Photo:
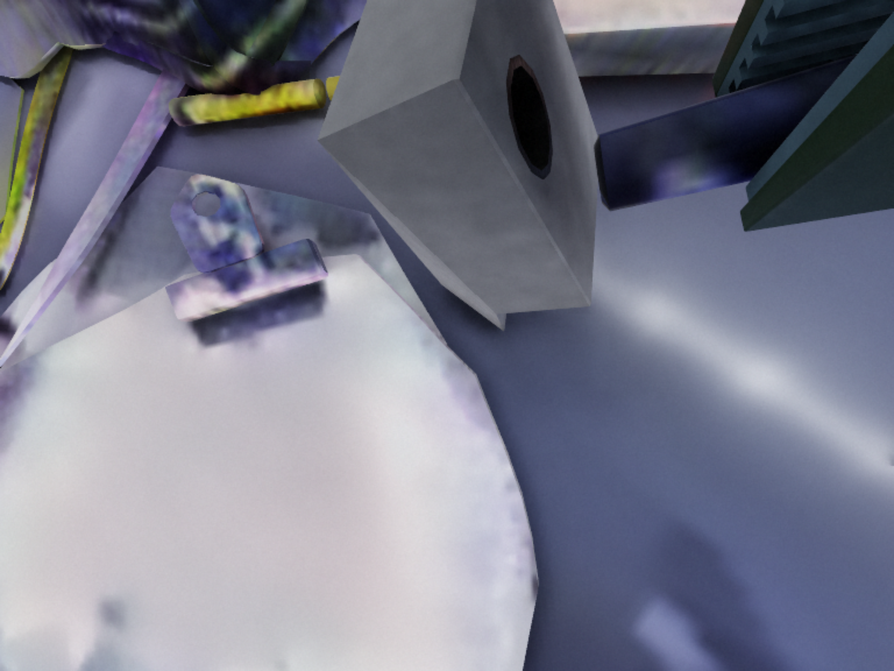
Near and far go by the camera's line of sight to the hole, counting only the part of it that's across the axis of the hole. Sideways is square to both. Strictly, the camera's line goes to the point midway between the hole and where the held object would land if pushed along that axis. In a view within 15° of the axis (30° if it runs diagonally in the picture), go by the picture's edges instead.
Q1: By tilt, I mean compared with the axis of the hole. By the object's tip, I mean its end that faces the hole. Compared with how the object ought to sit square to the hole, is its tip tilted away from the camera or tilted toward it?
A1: Toward it

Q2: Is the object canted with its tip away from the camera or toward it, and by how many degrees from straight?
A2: Tip toward the camera, 10.1°

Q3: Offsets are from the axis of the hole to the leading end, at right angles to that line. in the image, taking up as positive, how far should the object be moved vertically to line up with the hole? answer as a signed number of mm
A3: +11.7 mm

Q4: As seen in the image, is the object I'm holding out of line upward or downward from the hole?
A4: downward

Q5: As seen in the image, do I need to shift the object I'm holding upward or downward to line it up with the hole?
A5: upward
